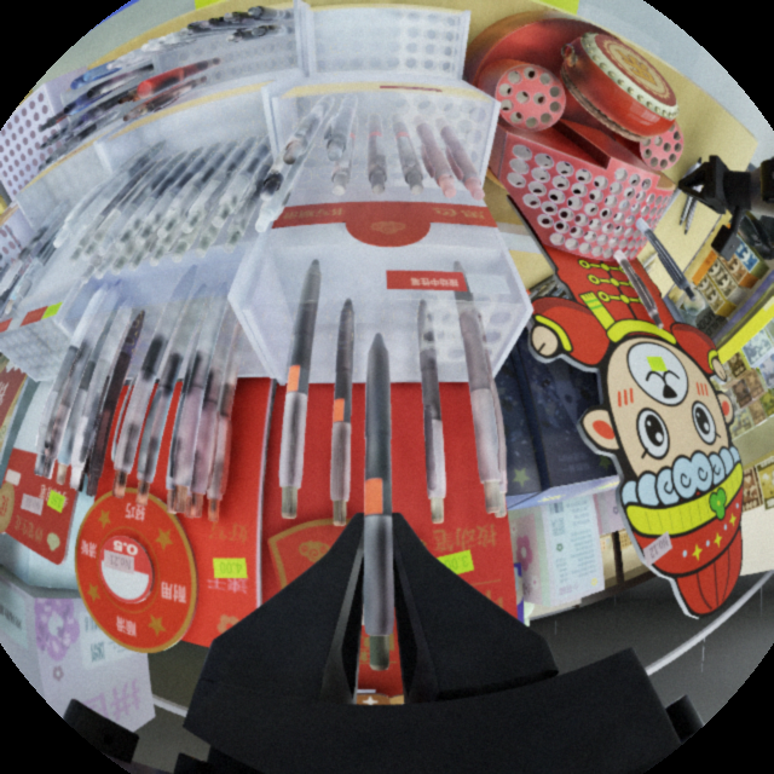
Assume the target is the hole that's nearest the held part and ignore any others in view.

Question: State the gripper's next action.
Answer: Swing the held part's rear end 7° away from the camera, pivoting on its leading end. Move the held part 3.0 mm left and 3.6 mm toward the camera. Then slide it straight in.
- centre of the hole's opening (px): (372, 316)
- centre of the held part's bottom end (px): (378, 334)
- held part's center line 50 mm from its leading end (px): (378, 420)
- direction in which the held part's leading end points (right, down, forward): [-0.01, -0.80, 0.59]
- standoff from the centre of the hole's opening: 9.1 mm
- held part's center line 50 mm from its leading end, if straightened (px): (380, 427)
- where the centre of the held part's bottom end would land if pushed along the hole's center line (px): (378, 320)
